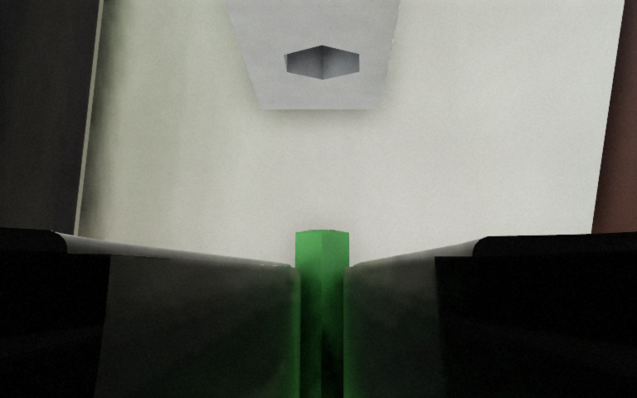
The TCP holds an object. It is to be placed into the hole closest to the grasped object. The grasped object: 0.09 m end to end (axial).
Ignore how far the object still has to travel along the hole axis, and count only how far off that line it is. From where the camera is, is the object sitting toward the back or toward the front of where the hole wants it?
back
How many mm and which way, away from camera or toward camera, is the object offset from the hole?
1.7 mm away from the camera.
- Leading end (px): [322, 233]
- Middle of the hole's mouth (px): [322, 63]
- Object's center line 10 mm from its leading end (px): [322, 312]
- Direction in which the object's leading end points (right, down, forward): [0.01, -0.97, 0.22]
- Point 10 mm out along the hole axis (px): [322, 135]
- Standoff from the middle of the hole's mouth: 22.7 mm
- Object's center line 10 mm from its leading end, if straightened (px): [322, 312]
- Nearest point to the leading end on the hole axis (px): [321, 231]
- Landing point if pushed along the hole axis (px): [323, 68]
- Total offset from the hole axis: 1.7 mm
